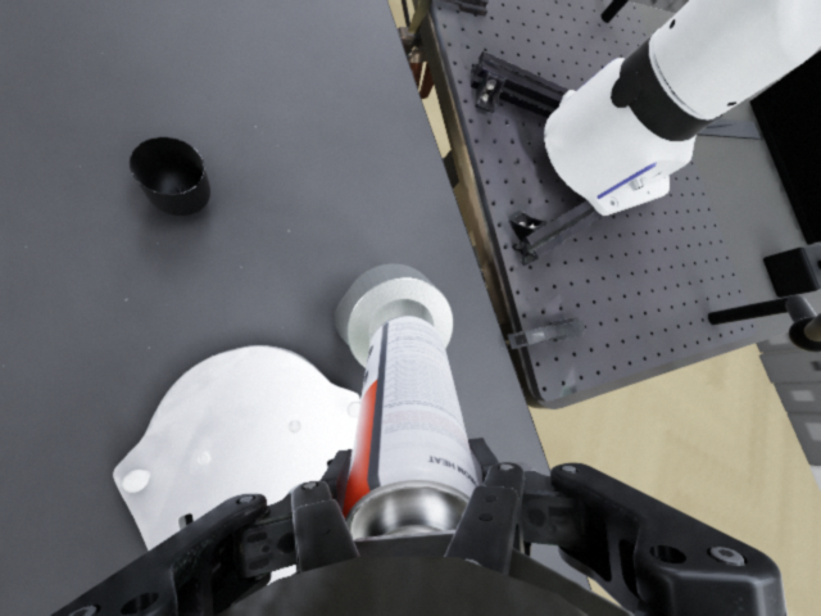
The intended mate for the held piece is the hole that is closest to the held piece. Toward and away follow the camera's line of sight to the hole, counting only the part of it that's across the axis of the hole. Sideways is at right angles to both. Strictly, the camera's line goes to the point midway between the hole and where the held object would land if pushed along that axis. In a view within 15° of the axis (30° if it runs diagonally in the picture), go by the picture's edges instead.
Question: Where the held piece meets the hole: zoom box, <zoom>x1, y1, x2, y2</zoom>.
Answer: <zoom>240, 150, 670, 580</zoom>
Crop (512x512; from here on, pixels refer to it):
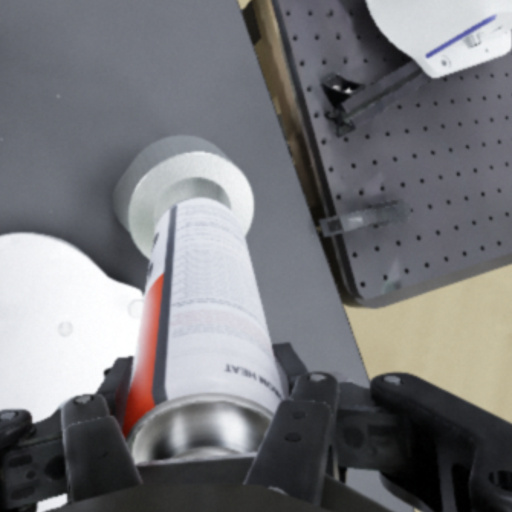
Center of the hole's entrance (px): (193, 214)
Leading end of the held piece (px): (199, 236)
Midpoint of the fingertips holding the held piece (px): (205, 375)
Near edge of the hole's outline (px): (176, 181)
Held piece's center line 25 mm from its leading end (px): (199, 258)
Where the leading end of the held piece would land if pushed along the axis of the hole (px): (186, 211)

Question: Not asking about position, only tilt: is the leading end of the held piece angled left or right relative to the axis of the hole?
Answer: Right

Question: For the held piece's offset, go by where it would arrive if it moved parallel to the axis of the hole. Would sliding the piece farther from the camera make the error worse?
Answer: No

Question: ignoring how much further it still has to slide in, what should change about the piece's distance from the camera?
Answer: make it farther
